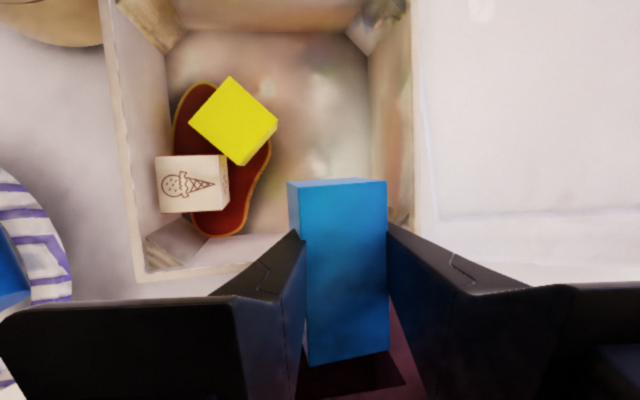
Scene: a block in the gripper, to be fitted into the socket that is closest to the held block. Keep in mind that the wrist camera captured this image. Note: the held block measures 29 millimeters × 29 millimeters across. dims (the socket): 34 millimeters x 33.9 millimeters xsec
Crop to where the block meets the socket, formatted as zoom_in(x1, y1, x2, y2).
zoom_in(190, 80, 510, 400)
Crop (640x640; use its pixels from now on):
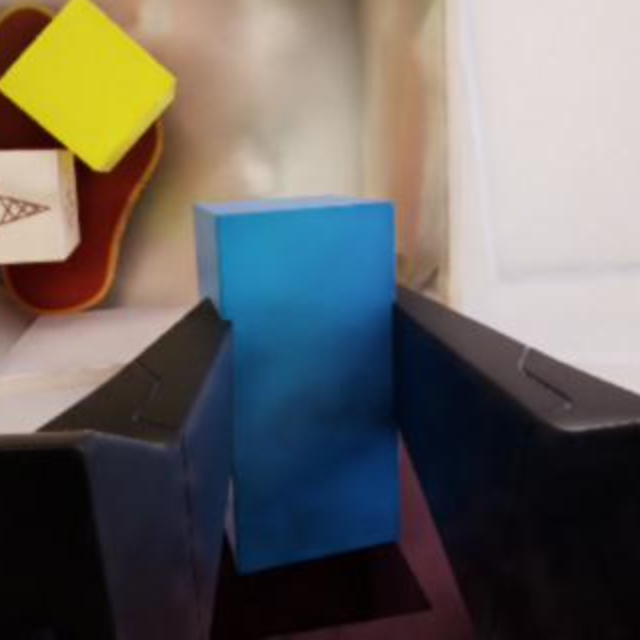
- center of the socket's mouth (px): [298, 551]
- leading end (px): [297, 508]
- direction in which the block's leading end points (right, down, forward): [0.05, 0.99, 0.13]

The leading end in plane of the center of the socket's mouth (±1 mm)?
yes
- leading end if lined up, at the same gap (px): [298, 547]
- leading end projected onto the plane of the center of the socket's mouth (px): [297, 511]
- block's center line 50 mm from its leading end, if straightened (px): [281, 251]

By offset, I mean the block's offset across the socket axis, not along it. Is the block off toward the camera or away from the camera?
away from the camera

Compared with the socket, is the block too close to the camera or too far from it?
Too far

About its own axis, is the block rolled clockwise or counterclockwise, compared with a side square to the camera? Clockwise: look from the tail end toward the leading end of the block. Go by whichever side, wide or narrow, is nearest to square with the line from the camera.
counterclockwise

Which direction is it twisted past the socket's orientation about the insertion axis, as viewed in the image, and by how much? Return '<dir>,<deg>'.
counterclockwise,7

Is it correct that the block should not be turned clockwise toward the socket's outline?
No

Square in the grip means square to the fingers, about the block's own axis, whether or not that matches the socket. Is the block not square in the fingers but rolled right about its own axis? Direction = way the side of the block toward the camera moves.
yes
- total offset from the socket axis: 11 mm
